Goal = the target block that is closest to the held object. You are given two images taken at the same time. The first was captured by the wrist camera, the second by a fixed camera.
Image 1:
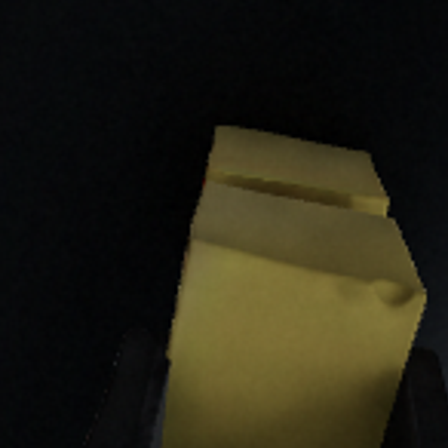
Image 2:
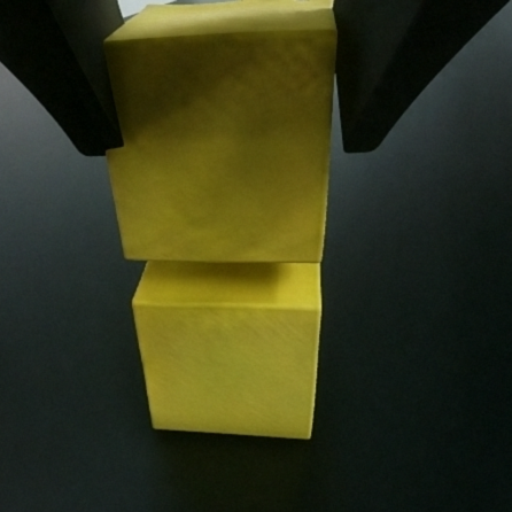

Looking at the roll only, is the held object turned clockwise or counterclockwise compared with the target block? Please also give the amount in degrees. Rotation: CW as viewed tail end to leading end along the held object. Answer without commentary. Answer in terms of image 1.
0°
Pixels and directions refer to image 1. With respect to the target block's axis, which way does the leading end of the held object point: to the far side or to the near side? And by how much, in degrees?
0°
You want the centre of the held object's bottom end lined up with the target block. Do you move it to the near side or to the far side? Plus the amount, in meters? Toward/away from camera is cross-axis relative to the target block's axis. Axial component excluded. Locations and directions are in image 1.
near side, 0.0003 m
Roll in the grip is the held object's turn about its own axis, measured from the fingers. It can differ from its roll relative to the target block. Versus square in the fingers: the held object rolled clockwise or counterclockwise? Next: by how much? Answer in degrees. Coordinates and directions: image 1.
clockwise, 7°
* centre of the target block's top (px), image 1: (280, 271)
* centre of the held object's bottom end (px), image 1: (281, 290)
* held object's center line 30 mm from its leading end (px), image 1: (282, 365)
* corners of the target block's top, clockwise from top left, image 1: (206, 166), (392, 201), (350, 367), (174, 335)
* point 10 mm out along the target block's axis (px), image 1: (281, 292)
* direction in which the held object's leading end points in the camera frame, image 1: [0.04, -0.10, 0.99]
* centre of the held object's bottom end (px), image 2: (231, 218)
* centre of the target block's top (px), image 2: (231, 254)
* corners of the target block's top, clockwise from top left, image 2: (164, 215), (318, 215), (321, 306), (128, 300)
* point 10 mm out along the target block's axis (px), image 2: (230, 208)
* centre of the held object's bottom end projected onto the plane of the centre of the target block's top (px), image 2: (232, 255)
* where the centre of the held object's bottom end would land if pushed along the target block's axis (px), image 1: (281, 273)
